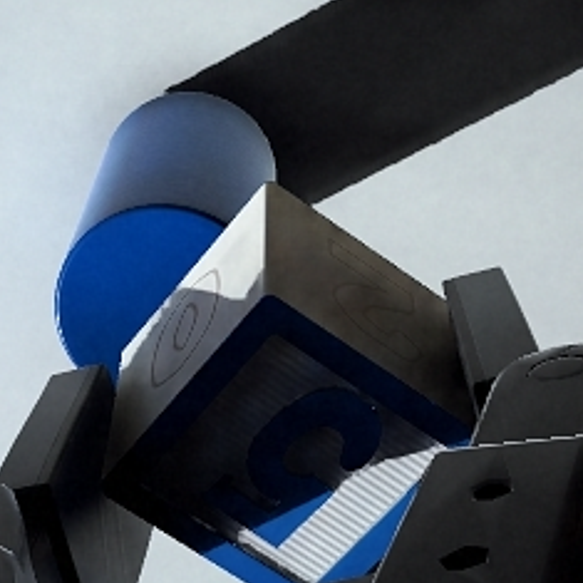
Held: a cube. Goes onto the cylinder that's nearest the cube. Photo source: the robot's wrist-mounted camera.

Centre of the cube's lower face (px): [289, 333]
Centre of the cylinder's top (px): [163, 312]
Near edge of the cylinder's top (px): [169, 205]
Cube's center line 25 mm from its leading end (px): [293, 444]
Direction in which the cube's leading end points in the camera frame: [0.06, -0.44, 0.90]
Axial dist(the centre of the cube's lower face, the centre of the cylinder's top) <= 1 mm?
No
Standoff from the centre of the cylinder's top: 15.1 mm
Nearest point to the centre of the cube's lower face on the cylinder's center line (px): [156, 358]
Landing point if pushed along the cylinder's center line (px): [287, 288]
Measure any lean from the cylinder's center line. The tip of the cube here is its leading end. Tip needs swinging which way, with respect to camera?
Away from the camera.
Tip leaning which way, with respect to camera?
Toward the camera.
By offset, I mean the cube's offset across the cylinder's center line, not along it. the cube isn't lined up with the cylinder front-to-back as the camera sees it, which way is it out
forward, toward the camera
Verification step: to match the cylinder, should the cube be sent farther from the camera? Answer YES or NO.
YES
